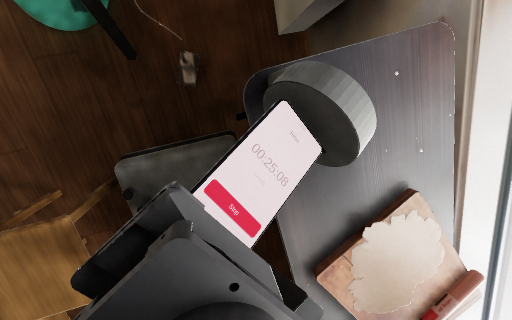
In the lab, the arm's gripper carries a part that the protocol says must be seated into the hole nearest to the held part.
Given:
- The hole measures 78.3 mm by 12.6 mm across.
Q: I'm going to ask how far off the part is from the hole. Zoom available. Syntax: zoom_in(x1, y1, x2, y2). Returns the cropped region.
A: zoom_in(160, 10, 410, 260)
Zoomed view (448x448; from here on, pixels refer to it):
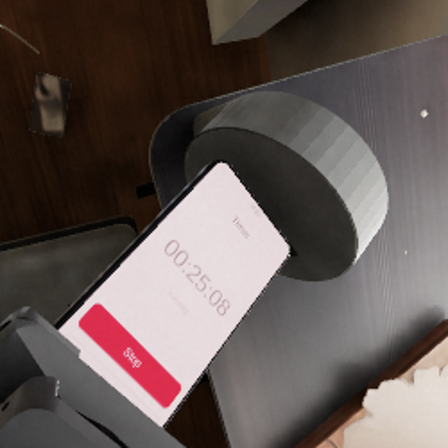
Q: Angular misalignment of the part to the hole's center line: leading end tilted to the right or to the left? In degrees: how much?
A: Left, 1 degree
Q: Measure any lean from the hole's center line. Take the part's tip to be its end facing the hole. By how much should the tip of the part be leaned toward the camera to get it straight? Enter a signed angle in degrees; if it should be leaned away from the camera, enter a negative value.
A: 5°
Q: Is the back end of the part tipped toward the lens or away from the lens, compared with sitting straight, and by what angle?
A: Toward the lens, 5°
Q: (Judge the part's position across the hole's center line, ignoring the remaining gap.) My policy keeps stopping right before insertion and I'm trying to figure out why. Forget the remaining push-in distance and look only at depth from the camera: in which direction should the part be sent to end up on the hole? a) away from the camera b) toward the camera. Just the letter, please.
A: a
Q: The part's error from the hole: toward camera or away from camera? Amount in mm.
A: Toward camera, 21 mm.
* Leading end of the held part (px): [255, 204]
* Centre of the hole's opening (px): [260, 213]
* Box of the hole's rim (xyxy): [218, 164, 299, 257]
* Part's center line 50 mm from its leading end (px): [207, 262]
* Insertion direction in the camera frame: [0.64, -0.71, 0.31]
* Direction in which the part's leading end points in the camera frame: [0.61, -0.69, 0.38]
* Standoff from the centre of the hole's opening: 10 mm
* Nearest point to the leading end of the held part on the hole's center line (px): [251, 224]
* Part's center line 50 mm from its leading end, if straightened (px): [204, 263]
